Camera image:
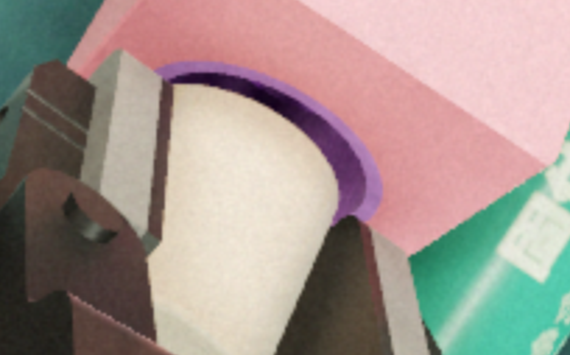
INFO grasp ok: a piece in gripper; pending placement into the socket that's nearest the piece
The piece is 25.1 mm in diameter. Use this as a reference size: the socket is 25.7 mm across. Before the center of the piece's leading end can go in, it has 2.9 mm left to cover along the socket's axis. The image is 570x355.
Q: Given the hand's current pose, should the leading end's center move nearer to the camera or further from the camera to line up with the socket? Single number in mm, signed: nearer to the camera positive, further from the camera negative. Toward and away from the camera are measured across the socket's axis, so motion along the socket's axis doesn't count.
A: 0
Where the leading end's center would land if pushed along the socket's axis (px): (240, 142)
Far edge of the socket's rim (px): (229, 202)
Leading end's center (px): (230, 162)
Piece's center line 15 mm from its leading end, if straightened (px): (173, 274)
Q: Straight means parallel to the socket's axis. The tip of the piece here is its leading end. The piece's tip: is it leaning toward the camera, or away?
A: away
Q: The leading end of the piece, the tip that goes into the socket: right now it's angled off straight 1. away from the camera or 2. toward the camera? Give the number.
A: 1
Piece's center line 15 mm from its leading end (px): (176, 272)
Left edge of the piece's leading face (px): (126, 111)
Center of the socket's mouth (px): (256, 150)
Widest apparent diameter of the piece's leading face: 232 px
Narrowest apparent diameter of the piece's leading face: 128 px
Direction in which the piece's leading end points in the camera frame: [0.36, -0.69, 0.63]
